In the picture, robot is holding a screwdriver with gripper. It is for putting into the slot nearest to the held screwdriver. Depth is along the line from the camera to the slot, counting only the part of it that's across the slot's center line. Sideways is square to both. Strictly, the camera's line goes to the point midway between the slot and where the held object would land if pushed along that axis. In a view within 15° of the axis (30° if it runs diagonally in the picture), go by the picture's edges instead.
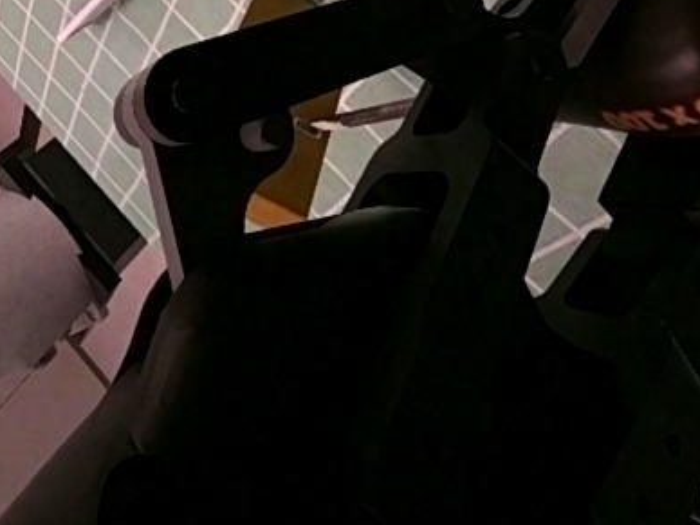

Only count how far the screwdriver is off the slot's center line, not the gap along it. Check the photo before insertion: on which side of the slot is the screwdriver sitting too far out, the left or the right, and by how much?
The right, 2.7 mm
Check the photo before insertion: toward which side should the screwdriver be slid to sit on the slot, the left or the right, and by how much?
The left, 2.7 mm
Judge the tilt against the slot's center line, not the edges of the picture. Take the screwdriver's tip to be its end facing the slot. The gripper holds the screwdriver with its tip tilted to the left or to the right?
The tip is tilted to the left.
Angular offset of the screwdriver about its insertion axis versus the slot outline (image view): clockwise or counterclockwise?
counterclockwise
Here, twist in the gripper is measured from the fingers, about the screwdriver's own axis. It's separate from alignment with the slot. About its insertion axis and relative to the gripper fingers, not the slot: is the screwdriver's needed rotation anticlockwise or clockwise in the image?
clockwise
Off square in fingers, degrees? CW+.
-29.6°
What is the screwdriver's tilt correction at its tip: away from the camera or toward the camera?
The tip needs 15.5° toward the camera.
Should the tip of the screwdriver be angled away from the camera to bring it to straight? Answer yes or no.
no
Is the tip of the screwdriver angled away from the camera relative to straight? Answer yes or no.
yes
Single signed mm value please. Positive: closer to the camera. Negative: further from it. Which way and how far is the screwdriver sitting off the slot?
1.8
